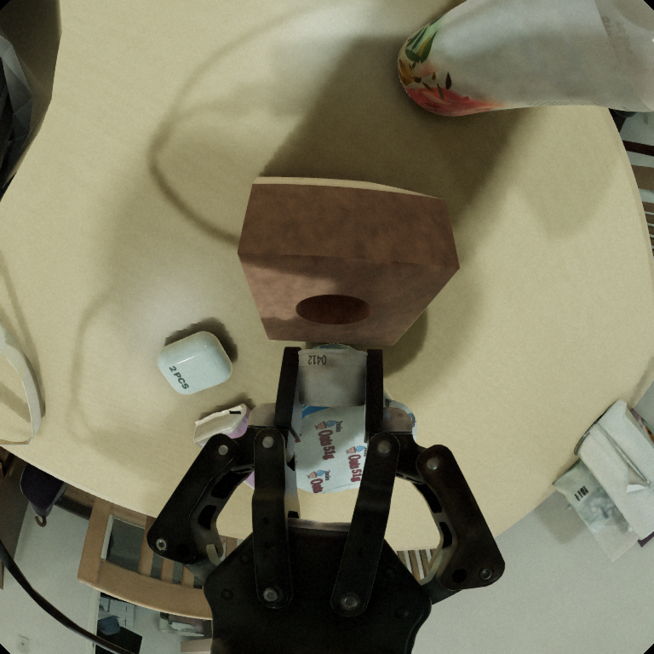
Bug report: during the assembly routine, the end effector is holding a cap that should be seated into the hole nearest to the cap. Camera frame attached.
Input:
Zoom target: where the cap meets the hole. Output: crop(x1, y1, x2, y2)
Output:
crop(250, 250, 430, 430)
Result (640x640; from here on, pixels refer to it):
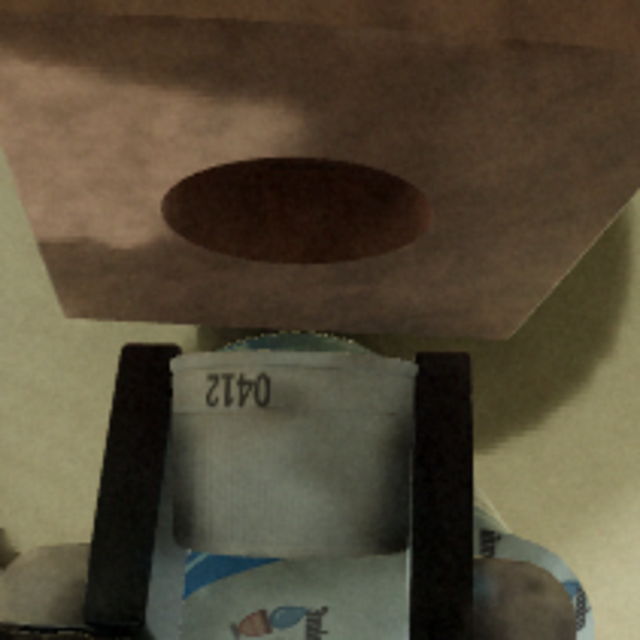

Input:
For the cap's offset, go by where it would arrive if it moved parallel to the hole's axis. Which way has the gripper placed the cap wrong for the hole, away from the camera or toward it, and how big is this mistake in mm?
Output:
Away from the camera, 10.7 mm.

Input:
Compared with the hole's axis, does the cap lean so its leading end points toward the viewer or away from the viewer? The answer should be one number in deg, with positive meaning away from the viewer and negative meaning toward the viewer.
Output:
-9

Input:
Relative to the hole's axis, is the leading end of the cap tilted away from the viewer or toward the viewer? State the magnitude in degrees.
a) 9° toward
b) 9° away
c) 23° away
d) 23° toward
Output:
a

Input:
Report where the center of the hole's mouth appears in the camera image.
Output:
(296, 216)

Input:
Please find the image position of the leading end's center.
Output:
(297, 365)

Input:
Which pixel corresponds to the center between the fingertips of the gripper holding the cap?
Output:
(301, 382)

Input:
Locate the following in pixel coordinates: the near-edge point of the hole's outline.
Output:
(298, 157)

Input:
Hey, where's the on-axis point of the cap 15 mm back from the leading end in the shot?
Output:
(293, 484)

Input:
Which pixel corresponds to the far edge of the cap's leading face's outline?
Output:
(296, 378)

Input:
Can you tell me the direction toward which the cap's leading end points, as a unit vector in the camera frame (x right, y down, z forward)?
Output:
[0.03, -0.98, 0.19]

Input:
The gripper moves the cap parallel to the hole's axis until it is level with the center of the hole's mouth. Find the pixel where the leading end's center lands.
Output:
(299, 248)

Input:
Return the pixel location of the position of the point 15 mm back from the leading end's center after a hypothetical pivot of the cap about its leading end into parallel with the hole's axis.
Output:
(294, 483)

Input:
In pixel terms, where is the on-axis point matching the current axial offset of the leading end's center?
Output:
(293, 341)
